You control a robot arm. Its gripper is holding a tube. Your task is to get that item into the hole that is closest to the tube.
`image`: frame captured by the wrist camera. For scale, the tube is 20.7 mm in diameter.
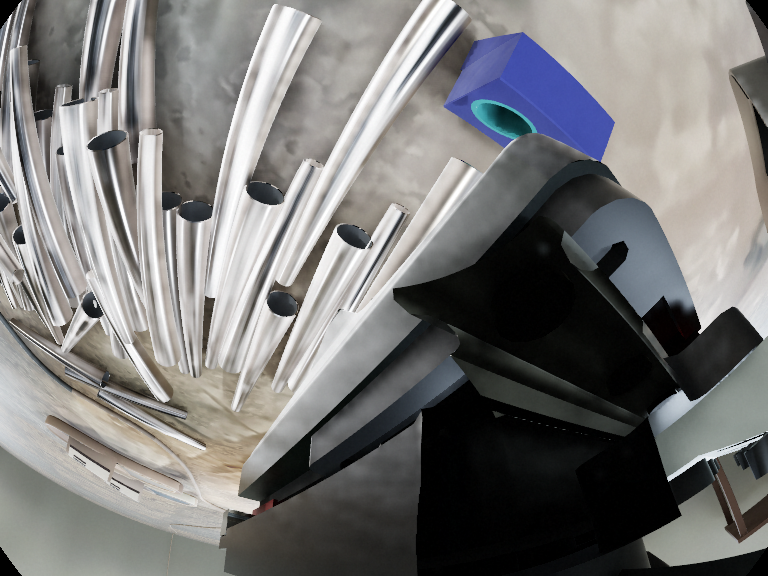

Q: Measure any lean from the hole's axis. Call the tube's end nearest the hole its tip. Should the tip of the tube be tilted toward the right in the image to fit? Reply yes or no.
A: no

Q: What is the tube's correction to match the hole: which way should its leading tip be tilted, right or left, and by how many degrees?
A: Left, 7 degrees

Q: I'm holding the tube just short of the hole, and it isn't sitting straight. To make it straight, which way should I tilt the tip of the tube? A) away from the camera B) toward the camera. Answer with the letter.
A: A

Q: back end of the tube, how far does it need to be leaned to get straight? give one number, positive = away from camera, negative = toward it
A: -6°

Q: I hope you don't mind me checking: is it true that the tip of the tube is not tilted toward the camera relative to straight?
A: No
